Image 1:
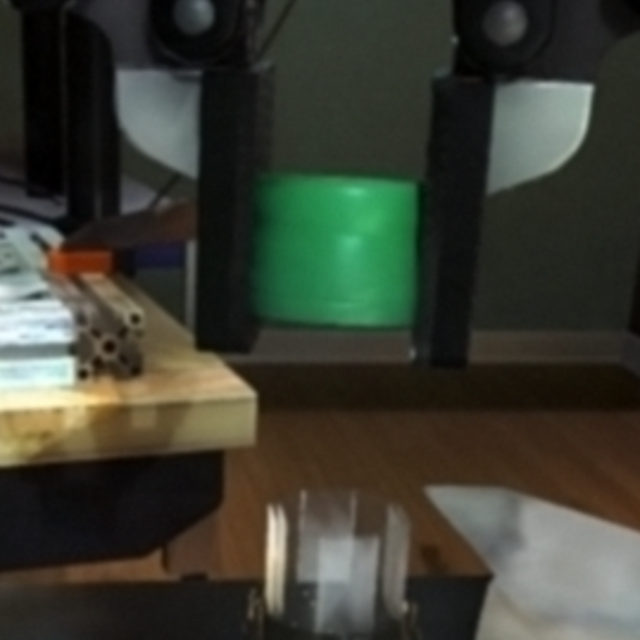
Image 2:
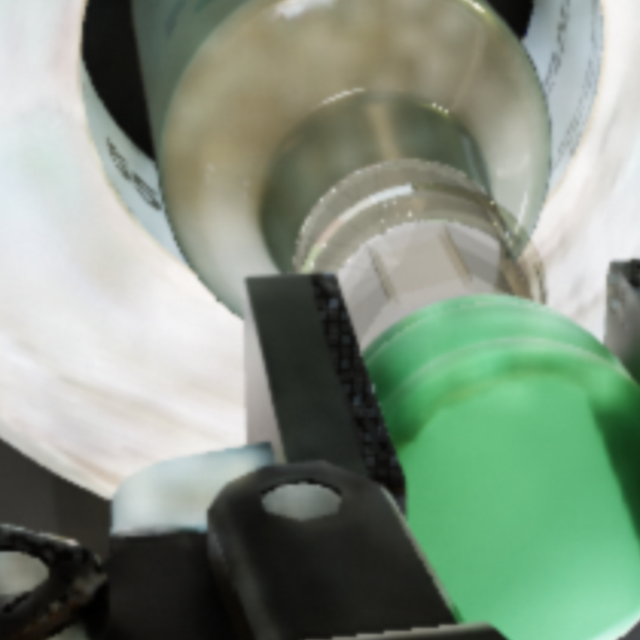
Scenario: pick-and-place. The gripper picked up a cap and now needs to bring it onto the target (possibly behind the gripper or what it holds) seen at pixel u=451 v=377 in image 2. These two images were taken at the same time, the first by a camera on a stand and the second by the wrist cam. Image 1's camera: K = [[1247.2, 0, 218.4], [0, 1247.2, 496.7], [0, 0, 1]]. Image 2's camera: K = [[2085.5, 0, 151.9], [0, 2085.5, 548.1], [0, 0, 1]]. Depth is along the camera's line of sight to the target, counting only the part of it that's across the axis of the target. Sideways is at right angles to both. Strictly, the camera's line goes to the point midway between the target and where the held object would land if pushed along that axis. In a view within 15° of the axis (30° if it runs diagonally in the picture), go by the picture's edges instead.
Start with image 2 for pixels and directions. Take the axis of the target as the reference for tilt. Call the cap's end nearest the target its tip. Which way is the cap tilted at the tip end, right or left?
Left

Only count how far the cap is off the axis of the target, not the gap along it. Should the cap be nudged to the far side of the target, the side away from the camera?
Yes

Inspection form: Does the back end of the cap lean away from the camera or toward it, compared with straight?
The back end leans 6° toward the camera.

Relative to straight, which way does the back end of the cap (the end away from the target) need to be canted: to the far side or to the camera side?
Far side

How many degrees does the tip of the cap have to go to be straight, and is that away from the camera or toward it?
6°, toward the camera
